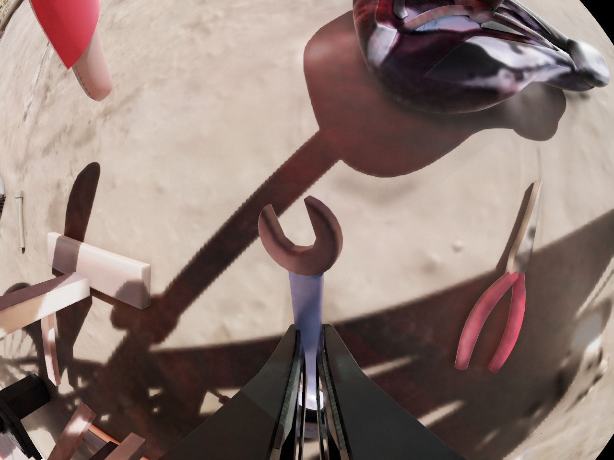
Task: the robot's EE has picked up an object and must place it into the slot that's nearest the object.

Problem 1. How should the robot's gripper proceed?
Roll the object 13.1 deg counterclockwise, as seen from its tail end. Shift the object 4.4 mm right and 0.7 mm to the far side. Then push it straight in.
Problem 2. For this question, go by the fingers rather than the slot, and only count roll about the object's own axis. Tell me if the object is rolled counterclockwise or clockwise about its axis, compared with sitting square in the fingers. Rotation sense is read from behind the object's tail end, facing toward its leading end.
clockwise
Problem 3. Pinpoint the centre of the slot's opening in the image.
(317, 417)
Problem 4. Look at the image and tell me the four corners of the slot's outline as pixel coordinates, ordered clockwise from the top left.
(303, 409), (332, 412), (331, 424), (301, 421)
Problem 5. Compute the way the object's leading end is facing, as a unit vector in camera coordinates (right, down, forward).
[0.03, 0.83, 0.55]
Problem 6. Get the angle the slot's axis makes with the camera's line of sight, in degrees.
17.8 deg
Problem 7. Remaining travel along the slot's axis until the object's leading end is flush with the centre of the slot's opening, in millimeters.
28.6 mm
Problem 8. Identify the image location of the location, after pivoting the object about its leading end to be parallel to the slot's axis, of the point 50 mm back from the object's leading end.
(308, 362)
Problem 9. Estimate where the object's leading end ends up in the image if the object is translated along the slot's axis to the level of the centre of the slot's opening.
(310, 418)
